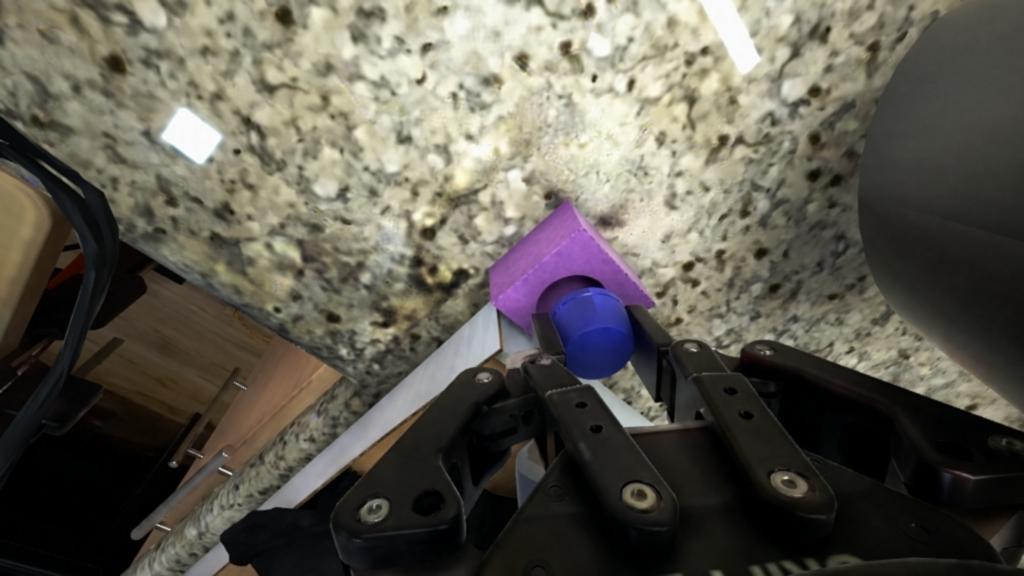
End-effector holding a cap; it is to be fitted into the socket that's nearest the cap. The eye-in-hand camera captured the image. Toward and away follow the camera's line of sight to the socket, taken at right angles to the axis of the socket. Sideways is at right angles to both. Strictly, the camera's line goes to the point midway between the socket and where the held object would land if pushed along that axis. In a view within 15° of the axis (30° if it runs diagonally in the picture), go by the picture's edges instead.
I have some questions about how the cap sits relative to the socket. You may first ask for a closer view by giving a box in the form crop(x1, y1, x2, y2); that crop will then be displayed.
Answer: crop(500, 220, 660, 380)
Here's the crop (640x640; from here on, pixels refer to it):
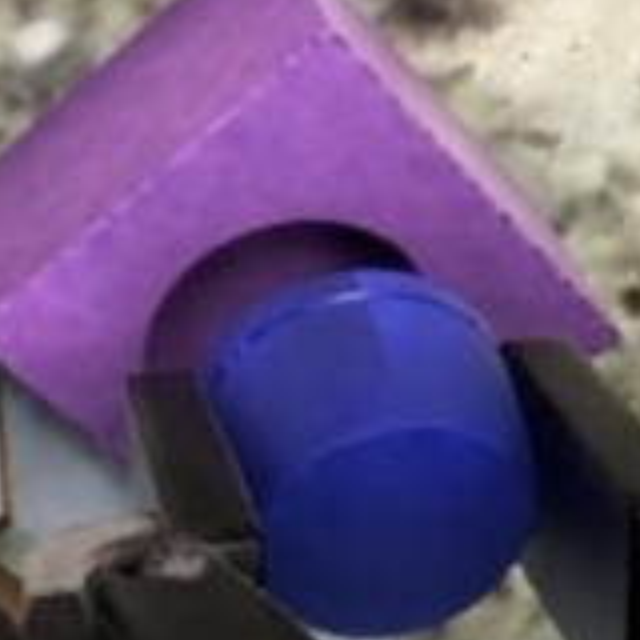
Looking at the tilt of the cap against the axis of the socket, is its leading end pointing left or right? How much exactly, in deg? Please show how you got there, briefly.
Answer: Leading end at (342, 396)
20 mm back along its center line: (391, 526)
If it were straight, that would be at (390, 525)
The difference has a component of 0.3 px right
At about 11.07 px/mm, that's 0.3 / 11.07 = 0.0 mm
Its rear end leans asin(0.0 / 20) = 0° that way
Answer: 0 deg
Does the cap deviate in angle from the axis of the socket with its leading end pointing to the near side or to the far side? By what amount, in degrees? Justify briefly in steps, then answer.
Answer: If it were straight, the cap would be seen about 38° from end-on
It's seen about 39° from end-on
Its rear end leans 39 - 38 = 1° to the far side, so its leading end points to the near side
Answer: near side, 1 deg
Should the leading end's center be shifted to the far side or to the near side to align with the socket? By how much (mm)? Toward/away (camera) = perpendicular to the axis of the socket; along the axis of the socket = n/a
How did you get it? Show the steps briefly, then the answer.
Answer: Leading end at (342, 396), socket at (291, 348)
Gap along the axis ≈ 14.7 mm
Pushed straight in, it lands at (312, 317)
Its miss has a component of 23.1 px to the near side
Scale that way ≈ 7.44 px/mm
Offset = 23.1 / 7.44 = 3.1 mm
Answer: far side, 3.1 mm
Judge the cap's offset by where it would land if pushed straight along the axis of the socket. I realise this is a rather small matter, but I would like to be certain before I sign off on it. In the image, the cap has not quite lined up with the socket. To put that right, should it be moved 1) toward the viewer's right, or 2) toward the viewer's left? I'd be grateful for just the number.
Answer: 2
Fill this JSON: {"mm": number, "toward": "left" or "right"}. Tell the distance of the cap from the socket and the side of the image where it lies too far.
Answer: {"mm": 3.3, "toward": "right"}
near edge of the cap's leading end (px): (298, 274)
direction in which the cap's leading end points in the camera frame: [-0.08, -0.53, 0.84]
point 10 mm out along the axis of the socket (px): (309, 402)
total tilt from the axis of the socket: 0 deg
